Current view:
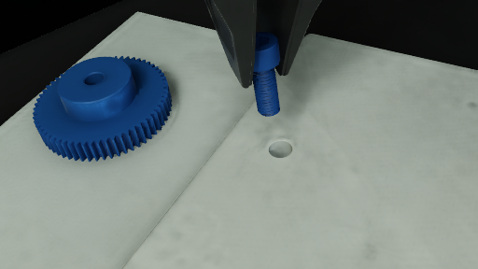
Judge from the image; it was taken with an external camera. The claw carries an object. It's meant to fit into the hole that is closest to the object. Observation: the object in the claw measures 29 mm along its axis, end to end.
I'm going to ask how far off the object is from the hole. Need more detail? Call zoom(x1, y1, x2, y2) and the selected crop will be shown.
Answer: zoom(200, 30, 370, 200)
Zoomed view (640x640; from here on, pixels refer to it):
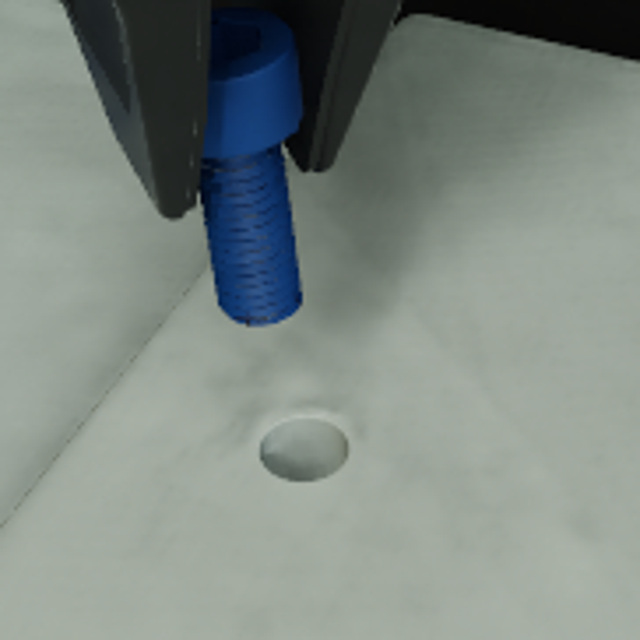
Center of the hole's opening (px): (304, 448)
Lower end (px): (260, 300)
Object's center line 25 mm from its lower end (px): (226, 76)
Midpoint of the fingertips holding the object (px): (215, 152)
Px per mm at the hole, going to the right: 9.9
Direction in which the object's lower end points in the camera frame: [0.15, 0.76, 0.63]
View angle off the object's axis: 53°
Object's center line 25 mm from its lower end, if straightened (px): (241, 87)
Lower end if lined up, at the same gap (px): (294, 312)
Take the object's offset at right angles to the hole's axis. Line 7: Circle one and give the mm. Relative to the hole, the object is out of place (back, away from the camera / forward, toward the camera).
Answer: Back, away from the camera, 2.1 mm
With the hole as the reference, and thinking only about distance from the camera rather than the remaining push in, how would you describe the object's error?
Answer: Further from the camera than the target
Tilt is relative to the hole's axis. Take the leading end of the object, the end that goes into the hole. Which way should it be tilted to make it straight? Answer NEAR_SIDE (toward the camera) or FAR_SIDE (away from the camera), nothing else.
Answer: FAR_SIDE
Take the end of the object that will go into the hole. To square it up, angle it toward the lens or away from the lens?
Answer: Away from the lens
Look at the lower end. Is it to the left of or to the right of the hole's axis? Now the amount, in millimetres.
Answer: Left, 3.1 mm
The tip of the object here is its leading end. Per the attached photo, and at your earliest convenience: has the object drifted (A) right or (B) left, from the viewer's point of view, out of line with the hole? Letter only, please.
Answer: B
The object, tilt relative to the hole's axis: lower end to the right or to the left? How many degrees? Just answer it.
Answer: Right, 3°
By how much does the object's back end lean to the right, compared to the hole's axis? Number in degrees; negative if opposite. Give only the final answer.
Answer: -3
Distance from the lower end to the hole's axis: 3.7 mm
